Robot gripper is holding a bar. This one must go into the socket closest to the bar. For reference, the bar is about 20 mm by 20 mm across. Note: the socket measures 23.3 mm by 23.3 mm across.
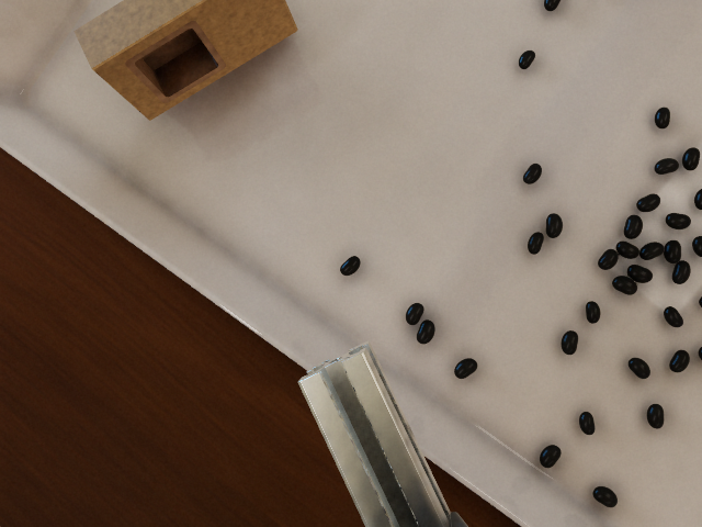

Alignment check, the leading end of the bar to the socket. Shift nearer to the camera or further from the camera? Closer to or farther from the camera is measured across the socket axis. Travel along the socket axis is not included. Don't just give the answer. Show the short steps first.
Leading end at [335, 360], socket at [178, 64]
Gap along the axis ≈ 120.4 mm
Pushed straight in, it lands at [171, 50]
Its miss has a component of 16.2 px nearer to the camera
Scale that way ≈ 2.1 px/mm
Offset = 16.2 / 2.1 = 7.7 mm
Answer: further

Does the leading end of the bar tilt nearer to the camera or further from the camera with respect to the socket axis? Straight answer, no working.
nearer

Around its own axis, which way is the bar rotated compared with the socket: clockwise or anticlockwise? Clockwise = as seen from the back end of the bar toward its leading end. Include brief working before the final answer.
Across its leading end, its midline runs from [303, 374] to [367, 345]
Matched to the socket, that would run from [303, 375] to [367, 345]
So it's rolled about 2° anticlockwise
Answer: anticlockwise
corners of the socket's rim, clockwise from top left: [133, 63], [191, 27], [219, 66], [167, 98]
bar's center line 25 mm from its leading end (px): [373, 441]
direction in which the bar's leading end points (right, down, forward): [-0.43, -0.90, 0.03]
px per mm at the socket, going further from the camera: 2.0
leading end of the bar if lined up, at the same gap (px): [336, 363]
